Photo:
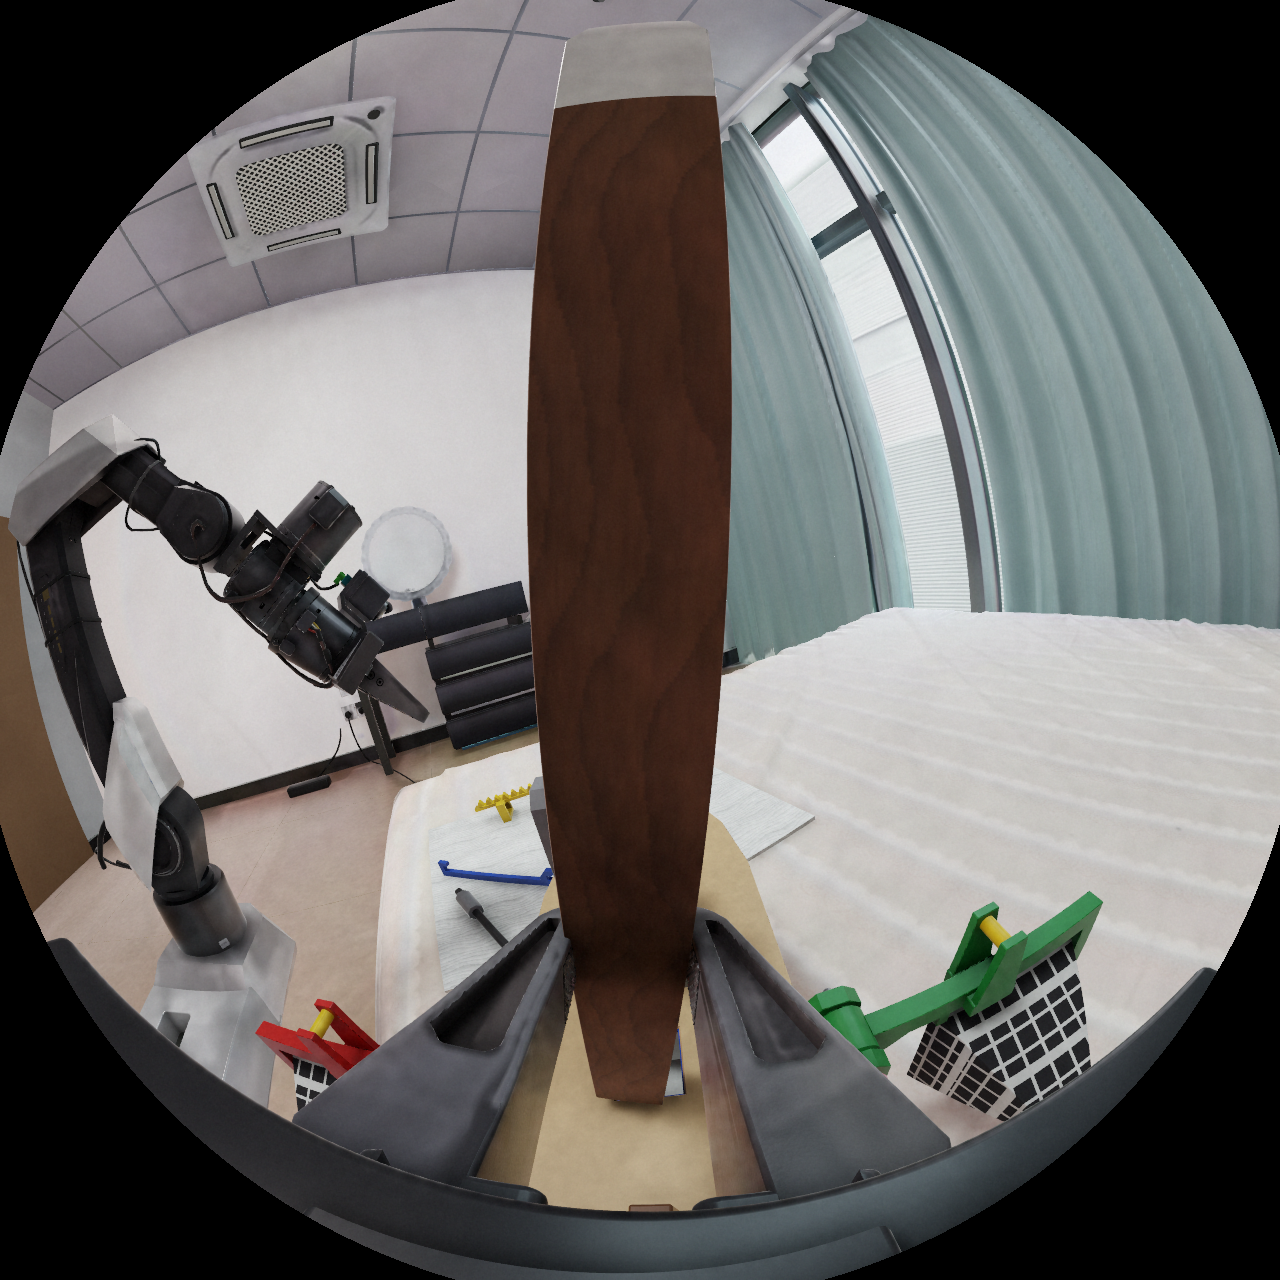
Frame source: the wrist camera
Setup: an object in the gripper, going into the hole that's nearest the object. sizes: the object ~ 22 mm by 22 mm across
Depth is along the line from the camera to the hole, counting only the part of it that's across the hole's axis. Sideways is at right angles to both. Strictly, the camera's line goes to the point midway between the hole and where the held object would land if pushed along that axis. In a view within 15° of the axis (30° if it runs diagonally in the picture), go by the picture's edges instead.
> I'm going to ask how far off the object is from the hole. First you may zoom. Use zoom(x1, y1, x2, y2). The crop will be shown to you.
zoom(470, 930, 720, 1180)
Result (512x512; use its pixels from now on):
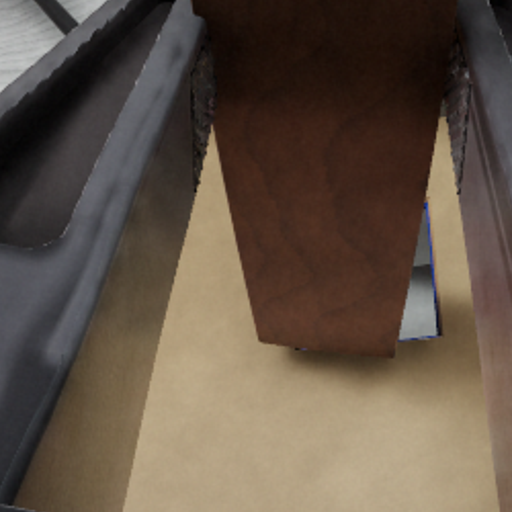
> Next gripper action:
Swing the object's top 9° left and 12° to the far side, pivoting on its lower end. Twist it 8° counterclockwise, as seen from its top. Move the object 0.7 cm right and 0.5 cm to the far side. Then push it straight in.
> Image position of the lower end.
x=335, y=300
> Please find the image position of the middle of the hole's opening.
x=366, y=272
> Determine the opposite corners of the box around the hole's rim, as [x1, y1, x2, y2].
[296, 197, 441, 349]
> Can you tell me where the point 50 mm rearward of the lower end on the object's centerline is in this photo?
x=335, y=188
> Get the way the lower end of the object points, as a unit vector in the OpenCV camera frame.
[-0.01, 0.96, 0.29]
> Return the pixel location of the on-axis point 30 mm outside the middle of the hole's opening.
x=327, y=195
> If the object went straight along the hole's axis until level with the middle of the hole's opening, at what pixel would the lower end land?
x=340, y=309
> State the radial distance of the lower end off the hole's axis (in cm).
0.9 cm
